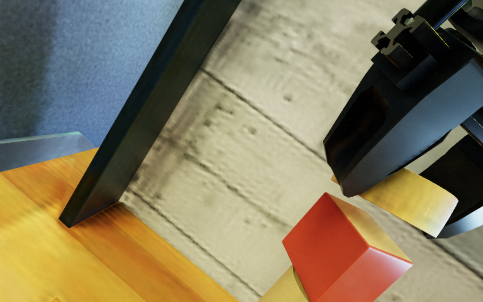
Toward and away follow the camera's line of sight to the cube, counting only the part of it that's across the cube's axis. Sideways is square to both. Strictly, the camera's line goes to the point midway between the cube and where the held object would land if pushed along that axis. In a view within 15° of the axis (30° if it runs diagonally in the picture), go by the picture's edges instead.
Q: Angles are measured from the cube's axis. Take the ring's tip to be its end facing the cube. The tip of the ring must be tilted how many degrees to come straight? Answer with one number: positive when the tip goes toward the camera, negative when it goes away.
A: -9°
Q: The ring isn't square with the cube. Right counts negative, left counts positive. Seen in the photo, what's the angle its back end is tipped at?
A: 13°
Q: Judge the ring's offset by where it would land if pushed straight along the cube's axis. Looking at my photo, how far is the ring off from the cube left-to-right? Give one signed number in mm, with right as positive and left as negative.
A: -2 mm
